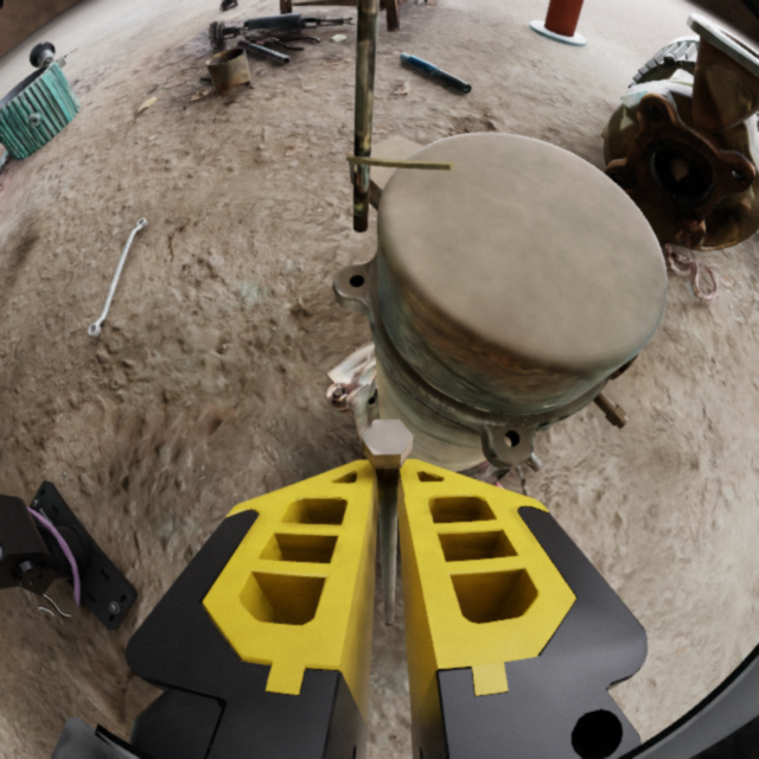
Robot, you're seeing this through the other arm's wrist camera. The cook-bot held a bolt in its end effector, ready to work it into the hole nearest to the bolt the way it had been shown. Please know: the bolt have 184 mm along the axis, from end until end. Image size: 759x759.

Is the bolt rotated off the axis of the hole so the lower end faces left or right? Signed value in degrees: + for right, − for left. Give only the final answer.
-5
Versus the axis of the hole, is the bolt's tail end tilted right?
yes
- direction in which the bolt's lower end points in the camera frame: [-0.05, 0.50, 0.87]
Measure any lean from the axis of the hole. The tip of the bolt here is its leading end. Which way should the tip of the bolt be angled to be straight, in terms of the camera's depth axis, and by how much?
Away from the camera, 10°
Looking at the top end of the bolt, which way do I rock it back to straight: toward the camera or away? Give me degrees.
Toward the camera, 10°
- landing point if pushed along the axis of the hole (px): [364, 268]
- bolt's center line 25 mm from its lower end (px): [362, 168]
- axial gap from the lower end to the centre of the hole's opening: 24 mm
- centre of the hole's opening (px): [356, 281]
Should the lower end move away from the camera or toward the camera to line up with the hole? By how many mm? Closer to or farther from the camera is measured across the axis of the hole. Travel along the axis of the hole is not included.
toward, 6 mm
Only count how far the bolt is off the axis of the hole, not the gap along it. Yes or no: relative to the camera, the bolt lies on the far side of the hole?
Yes
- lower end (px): [360, 228]
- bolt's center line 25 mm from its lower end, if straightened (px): [355, 176]
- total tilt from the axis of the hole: 11°
